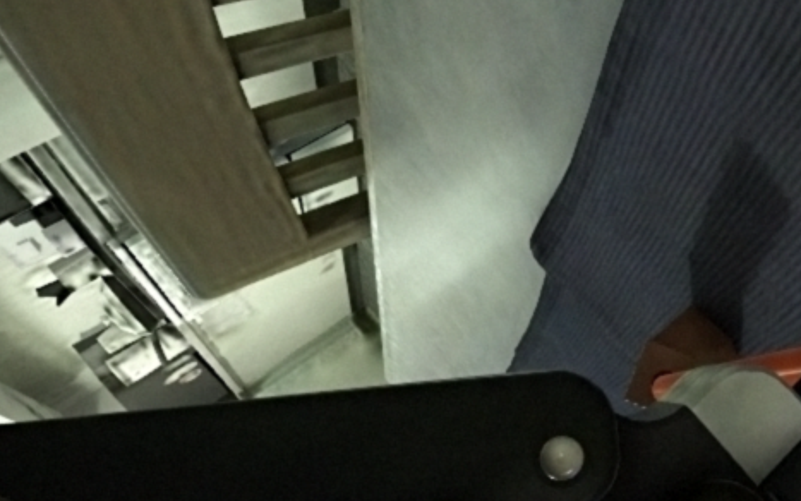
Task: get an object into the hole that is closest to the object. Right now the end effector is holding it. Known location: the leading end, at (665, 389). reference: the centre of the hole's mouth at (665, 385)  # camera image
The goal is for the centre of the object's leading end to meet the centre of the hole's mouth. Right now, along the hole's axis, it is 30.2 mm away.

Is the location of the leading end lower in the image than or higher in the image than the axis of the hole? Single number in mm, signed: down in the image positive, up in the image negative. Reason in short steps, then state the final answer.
Leading end at (665, 389), hole at (665, 385)
Gap along the axis ≈ 30.2 mm
Pushed straight in, it lands at (665, 386)
Its miss has a component of 0.8 px down in the image
Scale that way ≈ 3.08 px/mm
Offset = 0.8 / 3.08 = 0.3 mm
So: 0.3

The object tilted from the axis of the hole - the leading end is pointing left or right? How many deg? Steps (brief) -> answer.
Leading end at (665, 389)
50 mm back along its center line: (737, 378)
If it were straight, that would be at (665, 398)
The difference has a component of 72.3 px right
At about 4.56 px/mm, that's 72.3 / 4.56 = 15.9 mm
Its back end leans asin(15.9 / 50) = 19° that way, so its leading end points left
So: 19° left

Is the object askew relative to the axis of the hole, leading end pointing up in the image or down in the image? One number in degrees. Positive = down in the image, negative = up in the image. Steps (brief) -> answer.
Leading end at (665, 389)
50 mm back along its center line: (737, 378)
If it were straight, that would be at (665, 398)
The difference has a component of 18.9 px up in the image
At about 4.58 px/mm, that's 18.9 / 4.58 = 4.1 mm
Its back end leans asin(4.1 / 50) = 5° that way, so its leading end points down in the image
So: 5

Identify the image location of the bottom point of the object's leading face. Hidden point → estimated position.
(665, 403)

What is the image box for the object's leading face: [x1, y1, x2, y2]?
[651, 375, 678, 403]

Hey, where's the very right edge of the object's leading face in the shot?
(678, 389)

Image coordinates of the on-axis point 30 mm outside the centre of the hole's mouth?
(665, 388)

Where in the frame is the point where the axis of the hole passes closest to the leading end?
(665, 388)

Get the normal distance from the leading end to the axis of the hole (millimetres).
0.3
